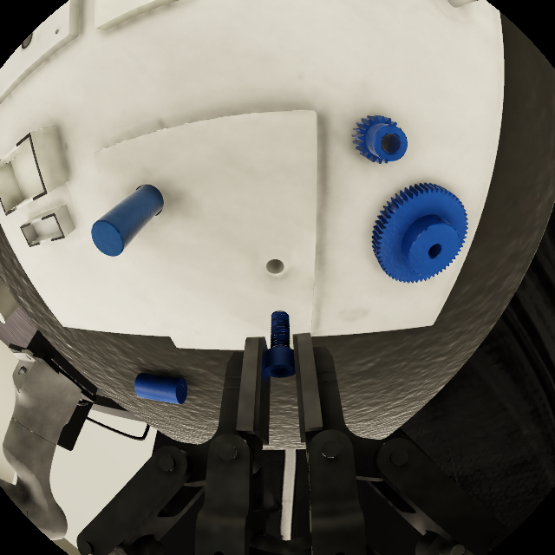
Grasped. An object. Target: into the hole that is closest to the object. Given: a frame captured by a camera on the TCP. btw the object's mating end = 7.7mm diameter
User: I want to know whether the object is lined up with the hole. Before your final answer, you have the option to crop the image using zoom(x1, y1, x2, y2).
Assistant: zoom(180, 220, 370, 410)
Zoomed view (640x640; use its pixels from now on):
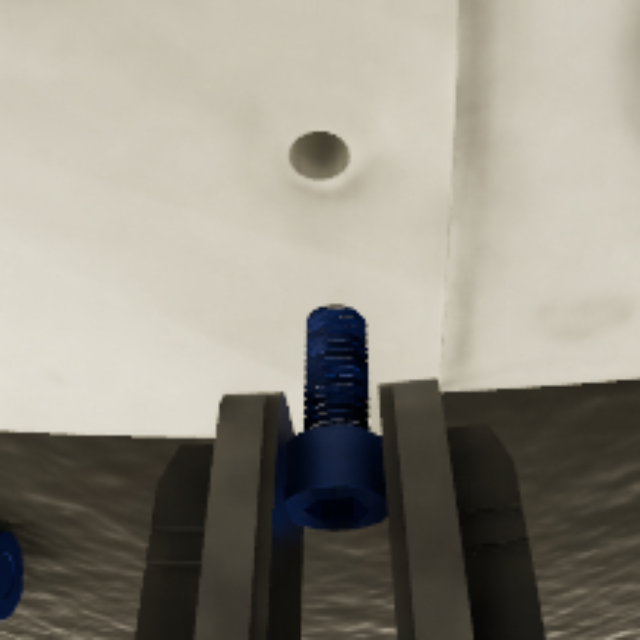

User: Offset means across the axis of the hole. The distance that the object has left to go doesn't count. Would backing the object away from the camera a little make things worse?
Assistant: Yes

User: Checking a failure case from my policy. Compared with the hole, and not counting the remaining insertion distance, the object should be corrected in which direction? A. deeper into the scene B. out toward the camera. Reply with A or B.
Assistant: B

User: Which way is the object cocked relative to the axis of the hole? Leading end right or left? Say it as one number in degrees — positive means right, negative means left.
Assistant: 0

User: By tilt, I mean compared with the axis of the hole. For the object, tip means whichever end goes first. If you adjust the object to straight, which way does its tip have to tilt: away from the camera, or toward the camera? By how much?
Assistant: Away from the camera, 4 degrees

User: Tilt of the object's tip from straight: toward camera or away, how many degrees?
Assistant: Toward, 4°

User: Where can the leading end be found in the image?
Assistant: (336,322)

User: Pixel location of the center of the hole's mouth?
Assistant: (319,157)

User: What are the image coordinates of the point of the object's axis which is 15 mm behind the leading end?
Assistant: (336,422)

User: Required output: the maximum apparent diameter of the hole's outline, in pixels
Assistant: 59

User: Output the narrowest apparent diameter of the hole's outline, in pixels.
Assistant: 48

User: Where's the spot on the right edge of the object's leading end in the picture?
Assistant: (367,322)

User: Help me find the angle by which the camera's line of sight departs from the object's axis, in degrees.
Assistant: 52

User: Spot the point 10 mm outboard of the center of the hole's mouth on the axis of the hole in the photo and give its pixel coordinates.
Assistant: (318,199)

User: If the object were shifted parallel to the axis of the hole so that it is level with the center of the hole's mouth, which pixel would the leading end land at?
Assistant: (336,182)

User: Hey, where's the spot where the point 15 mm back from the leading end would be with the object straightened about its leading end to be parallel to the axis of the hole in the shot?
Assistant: (336,417)
